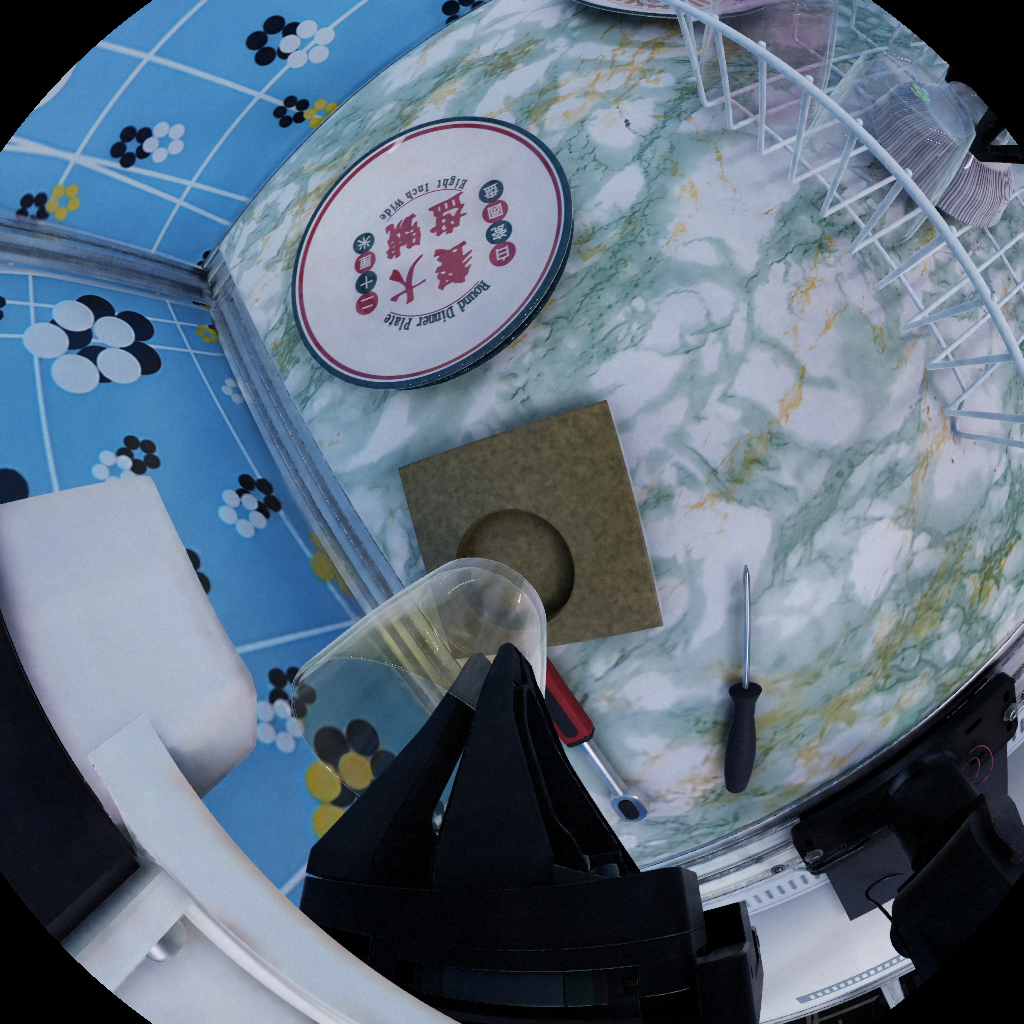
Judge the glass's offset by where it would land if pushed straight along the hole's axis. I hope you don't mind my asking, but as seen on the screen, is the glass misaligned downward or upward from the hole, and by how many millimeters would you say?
Downward, 14.1 mm

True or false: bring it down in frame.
False

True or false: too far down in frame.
True

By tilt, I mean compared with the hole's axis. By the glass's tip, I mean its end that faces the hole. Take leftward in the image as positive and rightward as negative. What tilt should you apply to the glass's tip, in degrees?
-4°

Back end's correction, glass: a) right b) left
b

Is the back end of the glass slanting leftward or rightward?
It slants rightward.

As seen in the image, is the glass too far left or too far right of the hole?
Too far left

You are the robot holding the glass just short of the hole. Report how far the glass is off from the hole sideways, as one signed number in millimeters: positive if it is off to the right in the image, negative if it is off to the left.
-4.7 mm

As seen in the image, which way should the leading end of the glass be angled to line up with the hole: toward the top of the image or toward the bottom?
bottom

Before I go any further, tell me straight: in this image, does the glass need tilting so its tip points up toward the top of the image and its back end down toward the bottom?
No

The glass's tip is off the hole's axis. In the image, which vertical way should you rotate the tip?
Down
